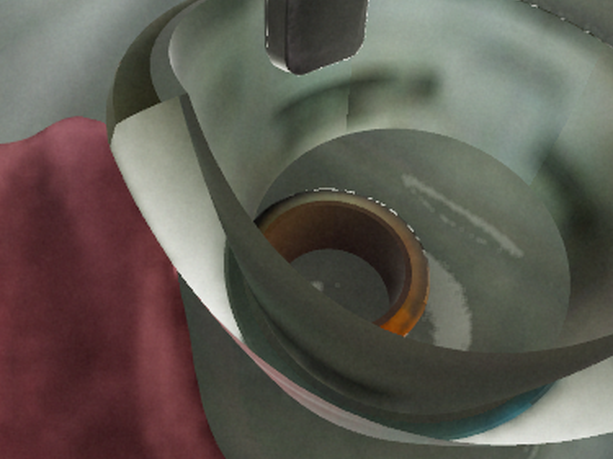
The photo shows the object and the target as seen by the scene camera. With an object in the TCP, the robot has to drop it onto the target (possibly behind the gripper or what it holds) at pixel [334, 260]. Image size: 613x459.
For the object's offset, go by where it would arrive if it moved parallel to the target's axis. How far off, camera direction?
8 mm too far from the camera.

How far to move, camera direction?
8 mm toward the camera.

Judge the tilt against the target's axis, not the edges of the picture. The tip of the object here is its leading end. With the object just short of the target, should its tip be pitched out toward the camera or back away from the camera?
Back away from the camera

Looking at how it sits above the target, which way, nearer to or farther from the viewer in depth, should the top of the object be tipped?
Toward the viewer

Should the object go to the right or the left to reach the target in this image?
The left

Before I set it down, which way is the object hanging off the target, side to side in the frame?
Right

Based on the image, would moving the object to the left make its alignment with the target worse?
No
